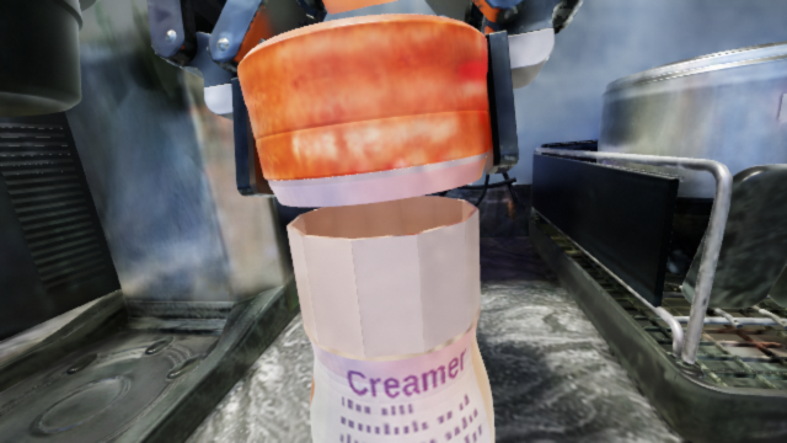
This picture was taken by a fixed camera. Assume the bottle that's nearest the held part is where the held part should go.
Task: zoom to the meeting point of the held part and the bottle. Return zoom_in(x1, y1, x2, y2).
zoom_in(180, 10, 610, 440)
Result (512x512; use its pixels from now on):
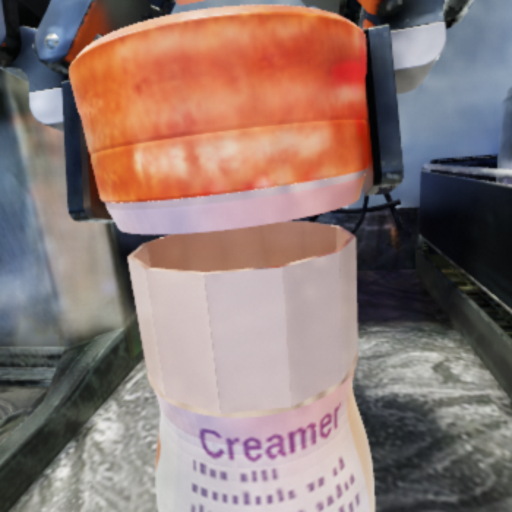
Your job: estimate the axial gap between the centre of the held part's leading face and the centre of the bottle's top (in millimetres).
10
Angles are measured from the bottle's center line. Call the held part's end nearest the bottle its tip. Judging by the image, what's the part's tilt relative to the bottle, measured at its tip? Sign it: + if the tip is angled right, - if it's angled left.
2°
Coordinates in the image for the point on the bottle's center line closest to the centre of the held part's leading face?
(239, 206)
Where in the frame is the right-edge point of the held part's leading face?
(356, 192)
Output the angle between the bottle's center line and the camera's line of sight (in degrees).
78
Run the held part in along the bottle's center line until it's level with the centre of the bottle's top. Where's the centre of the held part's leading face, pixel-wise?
(242, 242)
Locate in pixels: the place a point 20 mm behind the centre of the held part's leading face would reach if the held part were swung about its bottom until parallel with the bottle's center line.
(232, 134)
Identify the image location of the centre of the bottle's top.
(242, 240)
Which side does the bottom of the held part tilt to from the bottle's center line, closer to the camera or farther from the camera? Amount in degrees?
0 degrees
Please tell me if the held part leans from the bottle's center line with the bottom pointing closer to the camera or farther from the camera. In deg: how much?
0 degrees
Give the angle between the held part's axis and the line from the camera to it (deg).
83
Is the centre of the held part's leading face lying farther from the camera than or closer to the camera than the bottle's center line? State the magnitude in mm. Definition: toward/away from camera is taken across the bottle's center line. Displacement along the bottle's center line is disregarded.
3 mm closer
